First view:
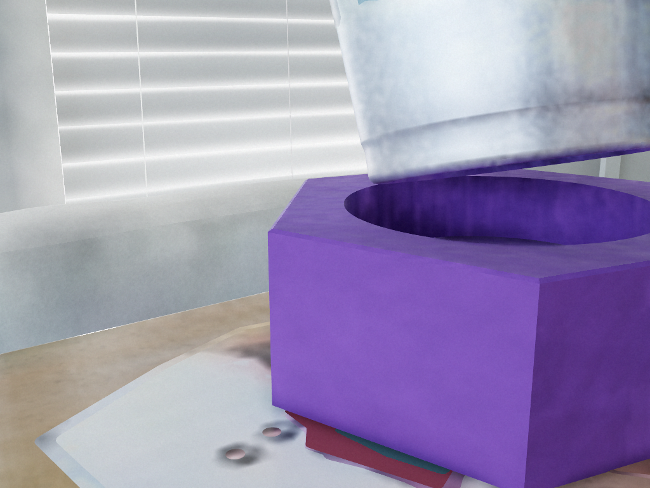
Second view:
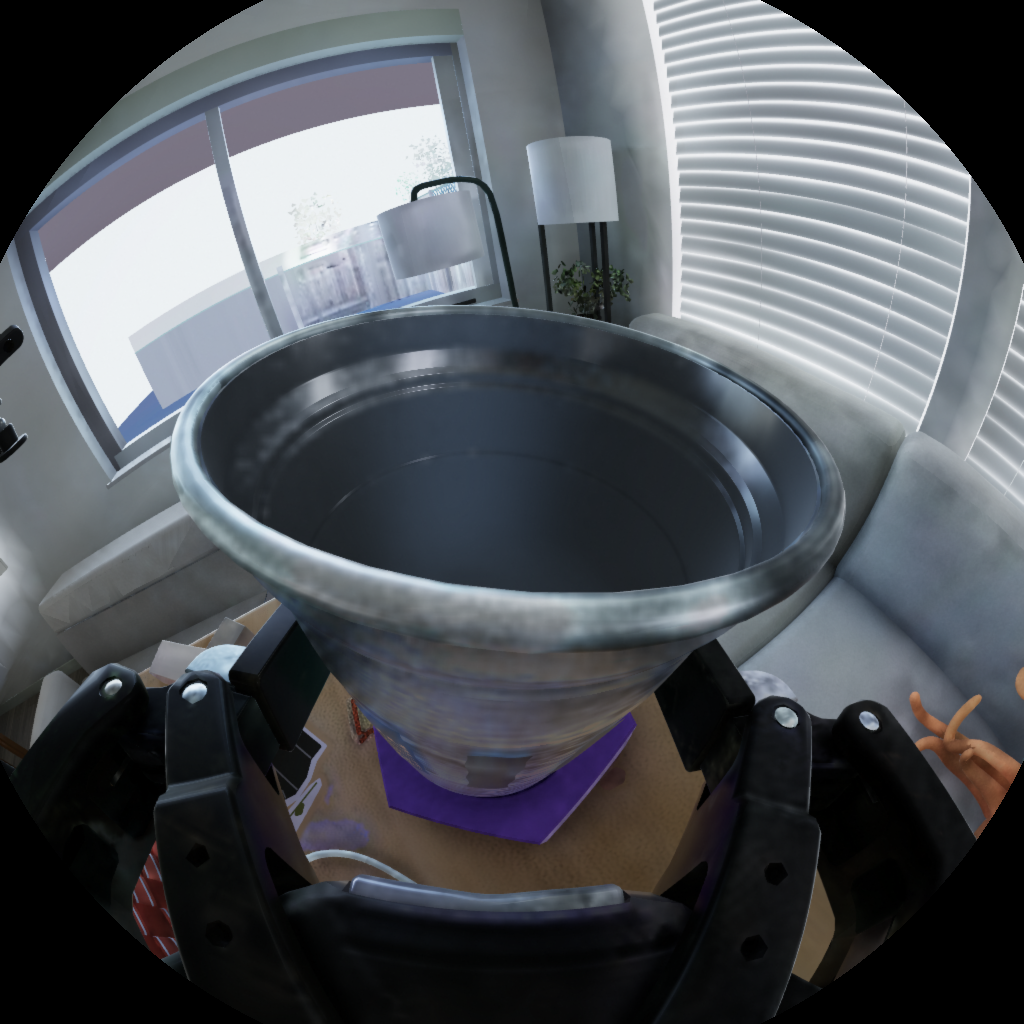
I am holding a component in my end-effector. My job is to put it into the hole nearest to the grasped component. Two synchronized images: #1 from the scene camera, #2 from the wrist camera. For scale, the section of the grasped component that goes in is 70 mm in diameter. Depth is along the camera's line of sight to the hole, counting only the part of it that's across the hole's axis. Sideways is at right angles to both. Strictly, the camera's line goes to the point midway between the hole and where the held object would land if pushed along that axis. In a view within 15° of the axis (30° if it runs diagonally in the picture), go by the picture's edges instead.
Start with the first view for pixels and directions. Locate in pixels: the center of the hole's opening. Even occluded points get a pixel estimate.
[498, 203]

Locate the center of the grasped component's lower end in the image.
[516, 167]

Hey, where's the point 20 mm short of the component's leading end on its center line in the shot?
[506, 78]

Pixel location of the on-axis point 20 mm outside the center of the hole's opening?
[504, 116]

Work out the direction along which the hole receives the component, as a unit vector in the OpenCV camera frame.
[0.00, 0.96, 0.27]

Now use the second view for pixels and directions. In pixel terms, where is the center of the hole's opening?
[489, 709]

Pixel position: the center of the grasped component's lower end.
[483, 710]

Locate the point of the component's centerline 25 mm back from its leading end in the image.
[486, 680]

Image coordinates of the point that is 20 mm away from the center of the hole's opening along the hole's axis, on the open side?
[478, 691]

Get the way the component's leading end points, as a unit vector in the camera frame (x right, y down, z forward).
[-0.09, 0.79, 0.61]

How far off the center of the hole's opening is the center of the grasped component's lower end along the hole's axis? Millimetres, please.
8.6 mm

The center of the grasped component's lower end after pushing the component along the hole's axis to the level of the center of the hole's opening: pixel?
[487, 717]

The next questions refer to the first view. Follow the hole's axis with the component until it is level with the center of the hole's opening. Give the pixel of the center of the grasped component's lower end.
[513, 203]

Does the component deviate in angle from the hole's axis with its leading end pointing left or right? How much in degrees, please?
10° right

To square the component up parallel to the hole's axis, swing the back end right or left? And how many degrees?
10° right

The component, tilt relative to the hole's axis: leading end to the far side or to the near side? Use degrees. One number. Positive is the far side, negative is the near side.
-11

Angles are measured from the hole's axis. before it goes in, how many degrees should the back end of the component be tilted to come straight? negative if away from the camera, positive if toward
+11°

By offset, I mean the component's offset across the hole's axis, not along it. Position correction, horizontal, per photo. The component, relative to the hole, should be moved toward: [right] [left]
Left

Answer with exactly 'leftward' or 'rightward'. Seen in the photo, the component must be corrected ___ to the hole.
leftward
